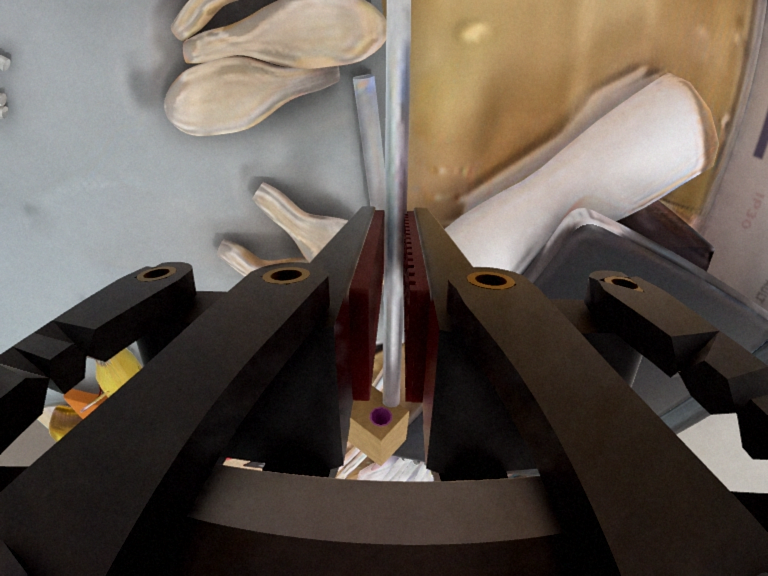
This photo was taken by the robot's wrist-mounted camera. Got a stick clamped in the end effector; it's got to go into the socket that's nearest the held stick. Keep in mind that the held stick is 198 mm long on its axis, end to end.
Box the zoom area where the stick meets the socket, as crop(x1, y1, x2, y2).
crop(310, 310, 440, 440)
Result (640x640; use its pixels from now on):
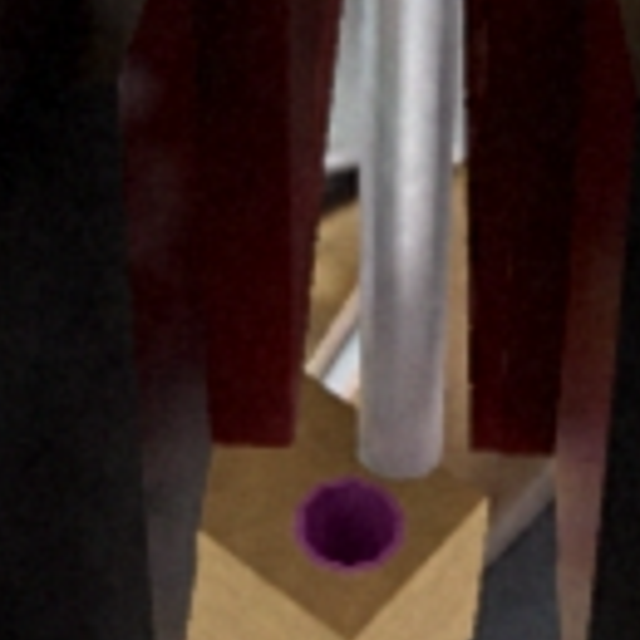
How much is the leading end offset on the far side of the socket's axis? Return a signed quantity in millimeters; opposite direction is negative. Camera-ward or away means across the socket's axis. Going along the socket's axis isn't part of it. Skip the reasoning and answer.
+3.4
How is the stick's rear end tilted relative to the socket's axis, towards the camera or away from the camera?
away
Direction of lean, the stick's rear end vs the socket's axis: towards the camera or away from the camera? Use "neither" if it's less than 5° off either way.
away
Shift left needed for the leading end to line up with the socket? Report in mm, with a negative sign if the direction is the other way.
+4.1
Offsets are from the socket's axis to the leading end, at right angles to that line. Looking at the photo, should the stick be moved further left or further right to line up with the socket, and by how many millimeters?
Further left, 4.1 mm
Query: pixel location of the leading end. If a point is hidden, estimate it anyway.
[399, 451]
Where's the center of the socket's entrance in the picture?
[349, 524]
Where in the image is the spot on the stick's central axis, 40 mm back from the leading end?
[410, 43]
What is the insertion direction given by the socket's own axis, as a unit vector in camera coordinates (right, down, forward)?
[-0.01, 0.74, 0.67]
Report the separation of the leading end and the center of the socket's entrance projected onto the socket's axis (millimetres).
6.7 mm
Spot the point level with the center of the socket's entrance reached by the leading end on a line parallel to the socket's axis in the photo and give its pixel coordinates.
[398, 491]
